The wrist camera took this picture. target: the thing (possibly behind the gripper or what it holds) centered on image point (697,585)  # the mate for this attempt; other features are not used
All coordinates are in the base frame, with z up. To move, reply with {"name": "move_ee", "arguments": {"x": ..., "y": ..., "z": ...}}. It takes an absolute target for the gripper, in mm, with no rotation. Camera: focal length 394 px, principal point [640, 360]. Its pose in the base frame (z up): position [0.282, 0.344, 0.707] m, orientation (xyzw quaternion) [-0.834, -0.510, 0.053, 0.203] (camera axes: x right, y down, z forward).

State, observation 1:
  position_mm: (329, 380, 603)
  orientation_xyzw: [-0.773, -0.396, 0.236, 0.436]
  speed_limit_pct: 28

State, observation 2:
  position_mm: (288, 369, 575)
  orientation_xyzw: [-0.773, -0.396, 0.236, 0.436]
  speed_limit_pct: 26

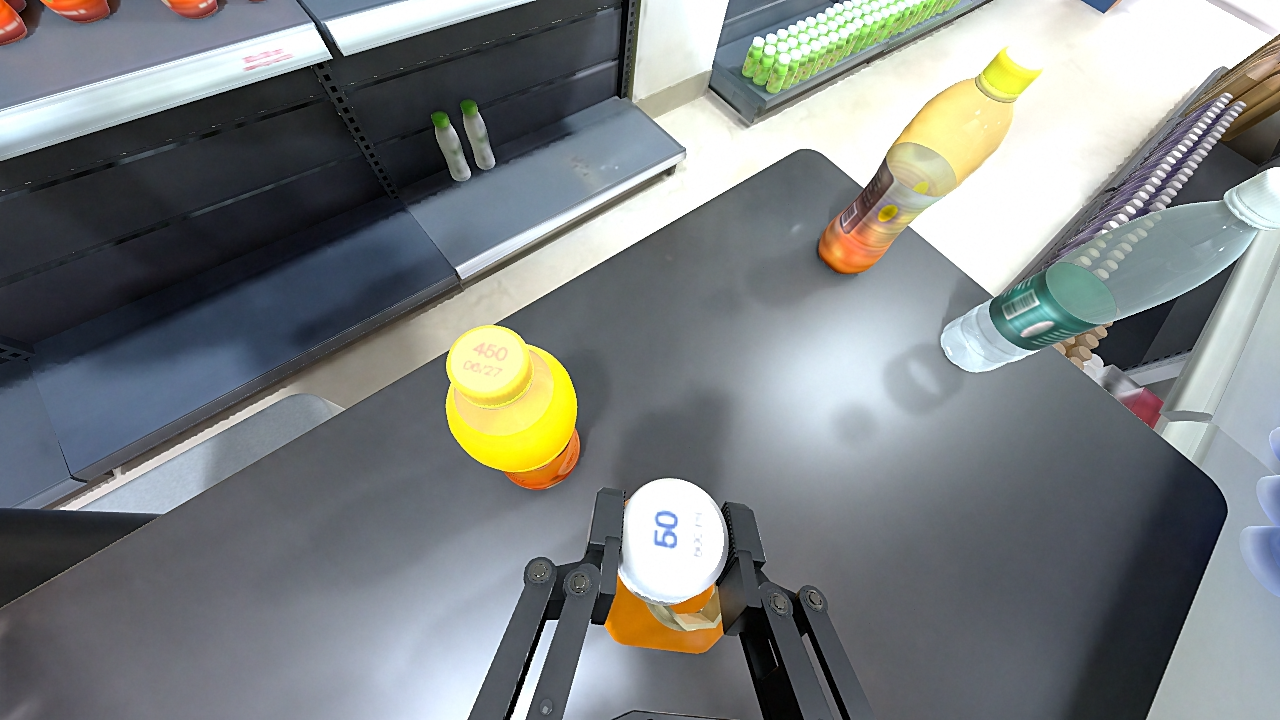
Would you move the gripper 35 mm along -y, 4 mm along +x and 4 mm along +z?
{"name": "move_ee", "arguments": {"x": 292, "y": 334, "z": 579}}
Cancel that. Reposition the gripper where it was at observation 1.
{"name": "move_ee", "arguments": {"x": 329, "y": 380, "z": 603}}
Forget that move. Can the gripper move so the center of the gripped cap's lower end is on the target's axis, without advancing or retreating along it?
{"name": "move_ee", "arguments": {"x": 305, "y": 375, "z": 575}}
